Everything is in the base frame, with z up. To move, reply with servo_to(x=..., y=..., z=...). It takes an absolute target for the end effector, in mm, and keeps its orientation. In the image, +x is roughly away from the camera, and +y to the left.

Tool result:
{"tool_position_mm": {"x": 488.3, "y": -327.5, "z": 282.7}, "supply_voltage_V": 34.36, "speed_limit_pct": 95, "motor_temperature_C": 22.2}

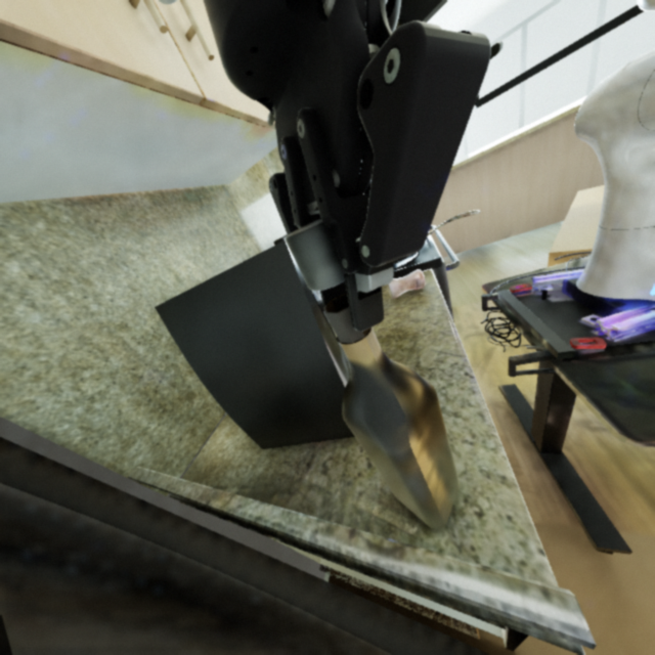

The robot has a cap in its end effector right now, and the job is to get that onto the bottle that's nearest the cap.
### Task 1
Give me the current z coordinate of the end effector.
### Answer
282.7

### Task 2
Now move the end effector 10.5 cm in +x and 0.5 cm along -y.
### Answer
servo_to(x=593.3, y=-332.5, z=282.7)
